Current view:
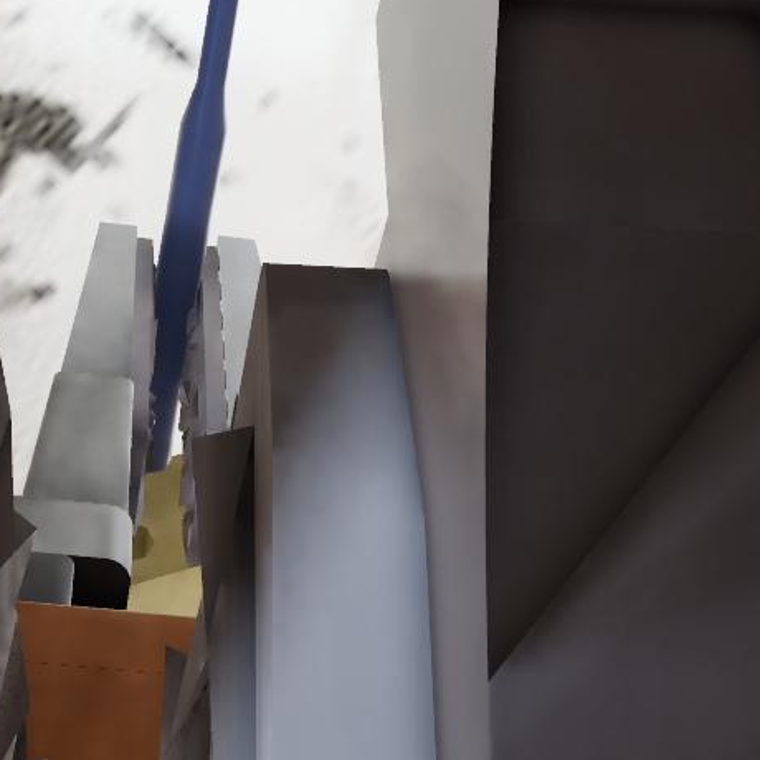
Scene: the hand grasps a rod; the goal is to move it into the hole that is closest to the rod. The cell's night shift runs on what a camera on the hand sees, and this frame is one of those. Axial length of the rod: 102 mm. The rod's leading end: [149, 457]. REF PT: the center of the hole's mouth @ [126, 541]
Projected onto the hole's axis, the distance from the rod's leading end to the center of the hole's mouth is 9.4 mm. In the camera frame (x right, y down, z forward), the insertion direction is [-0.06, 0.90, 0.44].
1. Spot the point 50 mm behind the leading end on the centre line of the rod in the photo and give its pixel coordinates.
[207, 91]
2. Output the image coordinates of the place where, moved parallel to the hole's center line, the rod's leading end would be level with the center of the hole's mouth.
[146, 517]
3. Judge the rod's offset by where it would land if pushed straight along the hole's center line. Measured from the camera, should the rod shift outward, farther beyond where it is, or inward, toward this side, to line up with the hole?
Inward
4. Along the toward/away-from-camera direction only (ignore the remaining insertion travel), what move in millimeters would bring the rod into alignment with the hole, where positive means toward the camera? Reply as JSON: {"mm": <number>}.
{"mm": 4.0}
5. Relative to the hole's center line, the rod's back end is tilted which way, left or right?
right
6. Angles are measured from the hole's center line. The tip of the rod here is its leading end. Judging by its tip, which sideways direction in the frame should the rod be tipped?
Right
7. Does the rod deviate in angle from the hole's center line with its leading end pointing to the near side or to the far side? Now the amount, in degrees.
near side, 0.3 degrees
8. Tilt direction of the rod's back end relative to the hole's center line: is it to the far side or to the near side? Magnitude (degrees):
far side, 0.3 degrees
